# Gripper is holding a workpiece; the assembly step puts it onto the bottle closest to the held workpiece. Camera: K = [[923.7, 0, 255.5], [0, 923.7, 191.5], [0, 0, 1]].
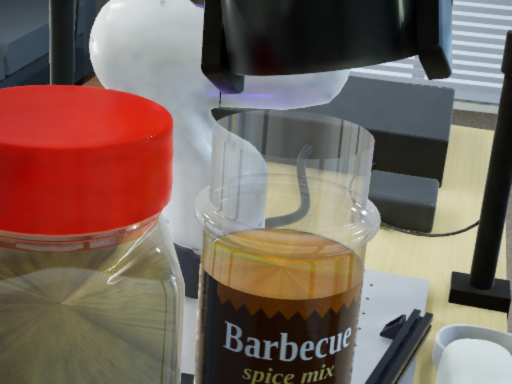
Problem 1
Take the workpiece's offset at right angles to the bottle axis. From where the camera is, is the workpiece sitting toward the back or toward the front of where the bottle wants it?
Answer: back
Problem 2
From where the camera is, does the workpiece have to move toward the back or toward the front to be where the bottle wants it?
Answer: front
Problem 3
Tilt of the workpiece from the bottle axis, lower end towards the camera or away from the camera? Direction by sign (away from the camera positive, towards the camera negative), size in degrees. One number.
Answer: -6
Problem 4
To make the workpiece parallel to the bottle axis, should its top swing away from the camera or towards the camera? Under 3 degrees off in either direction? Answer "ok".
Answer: Towards
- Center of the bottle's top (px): (288, 201)
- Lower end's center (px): (327, 59)
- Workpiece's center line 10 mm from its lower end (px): (323, 22)
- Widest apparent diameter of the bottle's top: 179 px
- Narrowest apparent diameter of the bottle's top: 65 px
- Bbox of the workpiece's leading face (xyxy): [229, 44, 427, 76]
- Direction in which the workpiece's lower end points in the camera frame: [0.12, 0.96, 0.24]
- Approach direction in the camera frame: [-0.07, 0.93, 0.36]
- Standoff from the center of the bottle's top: 42.0 mm
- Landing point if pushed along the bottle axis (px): (313, 200)
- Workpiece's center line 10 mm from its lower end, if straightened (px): (331, 23)
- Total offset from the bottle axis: 7.8 mm
